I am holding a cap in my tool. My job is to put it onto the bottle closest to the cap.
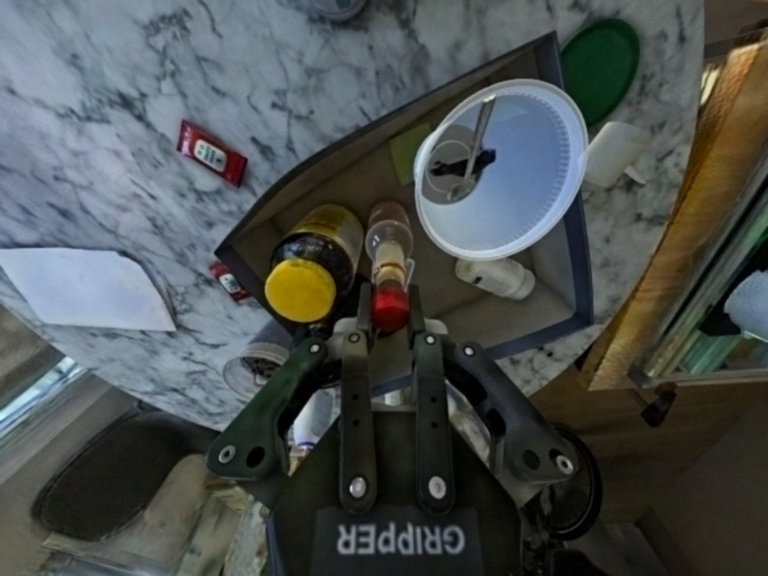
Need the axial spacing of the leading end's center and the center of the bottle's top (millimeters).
20.9 mm
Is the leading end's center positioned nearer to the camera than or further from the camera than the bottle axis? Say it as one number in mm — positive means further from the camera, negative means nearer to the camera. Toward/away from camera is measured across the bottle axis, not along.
-4.7
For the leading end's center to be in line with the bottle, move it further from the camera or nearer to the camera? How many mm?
further, 4.7 mm
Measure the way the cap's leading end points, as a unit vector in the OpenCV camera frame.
[0.01, -0.71, 0.70]
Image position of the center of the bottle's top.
[390, 289]
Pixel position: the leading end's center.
[390, 301]
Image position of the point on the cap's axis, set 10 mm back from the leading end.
[390, 313]
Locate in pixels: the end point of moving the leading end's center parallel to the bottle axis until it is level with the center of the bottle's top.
[389, 284]
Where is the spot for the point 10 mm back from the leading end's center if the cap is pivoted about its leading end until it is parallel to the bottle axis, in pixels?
[390, 310]
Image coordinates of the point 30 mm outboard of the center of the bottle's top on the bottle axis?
[390, 316]
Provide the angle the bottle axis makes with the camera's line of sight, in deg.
32 deg
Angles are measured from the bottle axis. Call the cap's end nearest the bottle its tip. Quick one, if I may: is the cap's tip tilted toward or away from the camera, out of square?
Toward
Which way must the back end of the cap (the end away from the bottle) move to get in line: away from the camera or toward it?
Toward it
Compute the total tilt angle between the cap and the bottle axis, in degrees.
13 deg
